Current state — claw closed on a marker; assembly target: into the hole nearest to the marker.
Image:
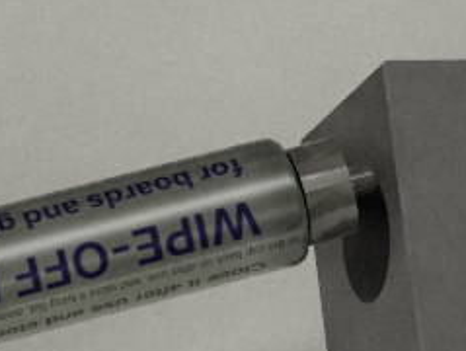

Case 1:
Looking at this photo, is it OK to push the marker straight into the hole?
No. Tilt the marker's tail end 13° toward the top of the picture and 5° toward the viewer, pivoting on its leading end. Shift the marker 8.8 mm toward the bottom of the picture and 9.5 mm away from the viewer. Then push it straight in.
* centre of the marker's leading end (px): [378, 175]
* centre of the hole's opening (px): [365, 237]
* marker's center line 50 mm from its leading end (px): [40, 262]
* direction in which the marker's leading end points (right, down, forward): [0.94, -0.25, 0.23]
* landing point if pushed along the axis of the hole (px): [388, 175]
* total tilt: 14°
